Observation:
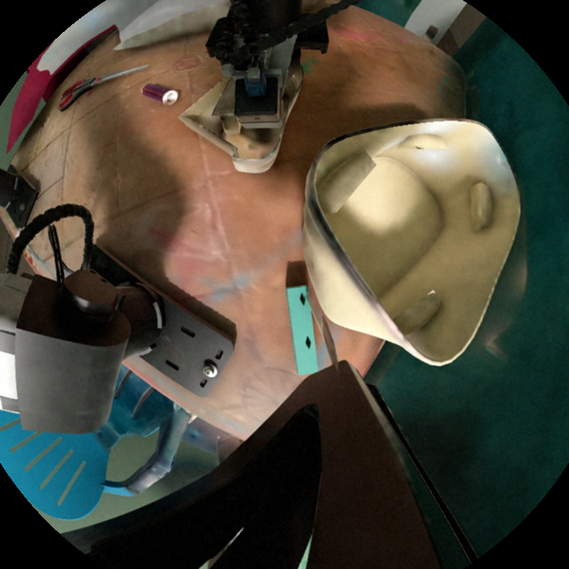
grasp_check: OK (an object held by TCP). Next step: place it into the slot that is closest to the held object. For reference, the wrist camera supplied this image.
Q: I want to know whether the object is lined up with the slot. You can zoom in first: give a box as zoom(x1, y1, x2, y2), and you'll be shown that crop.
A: zoom(280, 250, 380, 350)
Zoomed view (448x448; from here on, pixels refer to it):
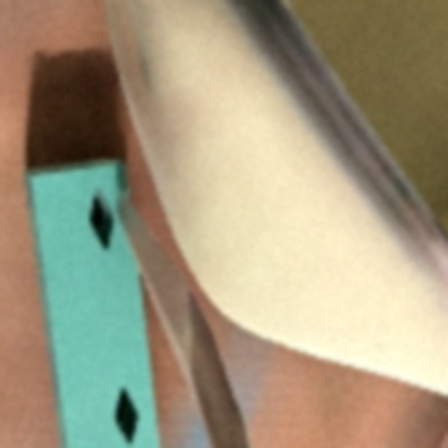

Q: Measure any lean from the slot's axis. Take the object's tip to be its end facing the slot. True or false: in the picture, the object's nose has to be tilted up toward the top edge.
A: False

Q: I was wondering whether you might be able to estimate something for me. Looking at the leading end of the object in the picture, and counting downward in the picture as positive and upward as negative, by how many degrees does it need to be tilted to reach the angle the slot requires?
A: +4.4°

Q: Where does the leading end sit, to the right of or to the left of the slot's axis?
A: right

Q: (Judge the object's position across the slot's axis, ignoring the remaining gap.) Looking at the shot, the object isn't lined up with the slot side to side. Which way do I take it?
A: Left

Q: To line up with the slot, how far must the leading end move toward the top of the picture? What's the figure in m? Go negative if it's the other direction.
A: -0.0019

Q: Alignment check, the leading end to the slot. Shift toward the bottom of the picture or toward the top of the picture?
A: down

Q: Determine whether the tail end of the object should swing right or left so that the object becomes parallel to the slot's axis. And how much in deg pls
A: right, 4.5°

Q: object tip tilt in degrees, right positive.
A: 4.5
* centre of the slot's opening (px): (101, 219)
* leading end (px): (122, 209)
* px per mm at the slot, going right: 5.5
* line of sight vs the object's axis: 8.8°
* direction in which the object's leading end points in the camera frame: [0.04, -0.09, 0.99]
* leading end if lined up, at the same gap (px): (103, 220)
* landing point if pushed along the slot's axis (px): (120, 208)
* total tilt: 6.3°
